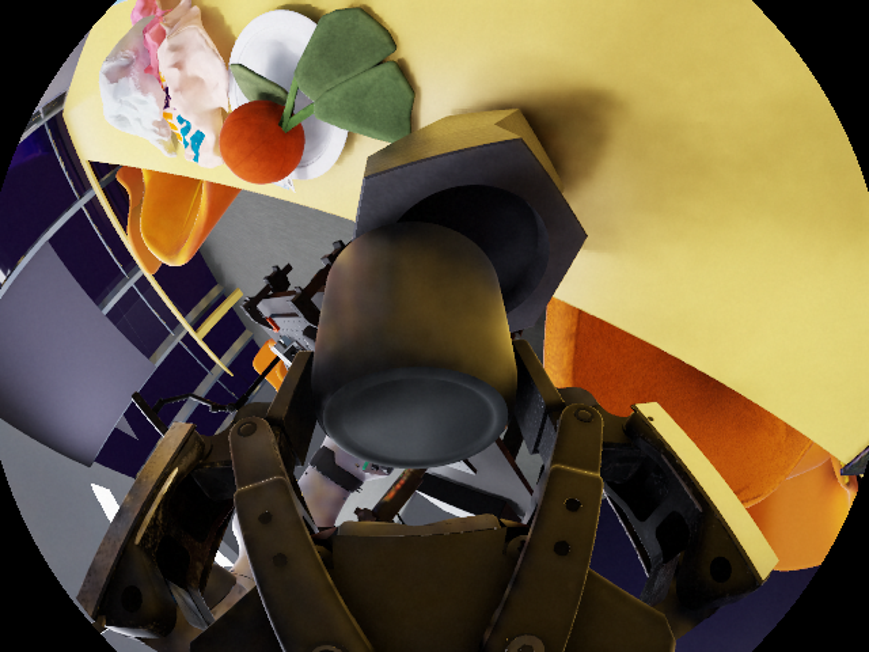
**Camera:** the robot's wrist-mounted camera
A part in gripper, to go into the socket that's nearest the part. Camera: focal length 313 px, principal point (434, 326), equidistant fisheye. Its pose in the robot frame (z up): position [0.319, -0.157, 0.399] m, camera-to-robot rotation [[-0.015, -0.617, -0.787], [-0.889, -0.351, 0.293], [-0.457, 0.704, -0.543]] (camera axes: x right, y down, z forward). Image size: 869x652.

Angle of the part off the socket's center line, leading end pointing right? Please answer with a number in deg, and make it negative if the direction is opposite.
2
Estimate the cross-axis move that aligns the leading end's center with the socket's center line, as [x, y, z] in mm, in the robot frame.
[11.2, -22.1, -17.6]
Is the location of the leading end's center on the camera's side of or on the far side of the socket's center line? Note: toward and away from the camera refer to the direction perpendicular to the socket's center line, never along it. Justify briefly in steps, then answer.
Leading end at (412, 303), socket at (469, 266)
Gap along the axis ≈ 8.2 mm
Pushed straight in, it lands at (411, 292)
Its miss has a component of 9.7 px away from the camera
Scale that way ≈ 1.69 px/mm
Offset = 9.7 / 1.69 = 5.7 mm
Answer: Far side
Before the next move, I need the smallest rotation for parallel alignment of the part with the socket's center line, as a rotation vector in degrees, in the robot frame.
[4, -5, -4]
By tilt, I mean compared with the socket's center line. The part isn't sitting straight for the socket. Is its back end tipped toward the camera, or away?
Toward
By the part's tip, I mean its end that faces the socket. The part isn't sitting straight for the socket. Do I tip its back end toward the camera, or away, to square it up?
Away
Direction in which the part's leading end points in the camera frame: [-0.08, -0.62, 0.78]
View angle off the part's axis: 34 degrees
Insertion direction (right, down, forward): [-0.14, -0.69, 0.71]
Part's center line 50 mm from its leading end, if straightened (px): (426, 394)
